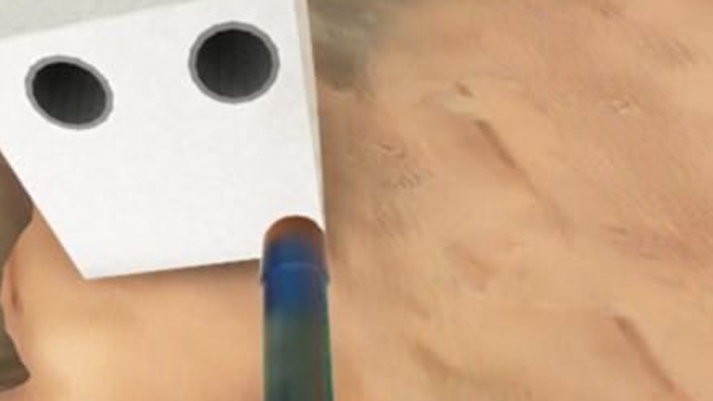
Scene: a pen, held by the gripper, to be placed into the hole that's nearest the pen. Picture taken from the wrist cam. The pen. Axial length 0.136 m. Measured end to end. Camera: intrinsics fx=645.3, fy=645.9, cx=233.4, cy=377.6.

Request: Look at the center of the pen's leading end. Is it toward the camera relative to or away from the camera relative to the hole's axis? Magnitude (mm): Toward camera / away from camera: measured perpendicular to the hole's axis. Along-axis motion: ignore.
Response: Away, 2.1 mm
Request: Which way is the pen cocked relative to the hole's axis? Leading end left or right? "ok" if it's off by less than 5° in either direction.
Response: ok
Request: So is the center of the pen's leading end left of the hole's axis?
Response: No
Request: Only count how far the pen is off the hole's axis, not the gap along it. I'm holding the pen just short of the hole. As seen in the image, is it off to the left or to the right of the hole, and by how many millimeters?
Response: To the right, 8.4 mm
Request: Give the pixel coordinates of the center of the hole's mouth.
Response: (233, 65)
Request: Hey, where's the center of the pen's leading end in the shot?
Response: (293, 230)
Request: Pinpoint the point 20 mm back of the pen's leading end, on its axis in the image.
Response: (297, 361)
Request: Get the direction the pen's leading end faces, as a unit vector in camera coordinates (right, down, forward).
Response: [0.02, -0.87, 0.49]
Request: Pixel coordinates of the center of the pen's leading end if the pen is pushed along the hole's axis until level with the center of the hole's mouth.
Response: (288, 76)
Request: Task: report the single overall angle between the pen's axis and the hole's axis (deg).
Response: 0°
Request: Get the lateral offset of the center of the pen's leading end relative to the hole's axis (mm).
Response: 8.7 mm
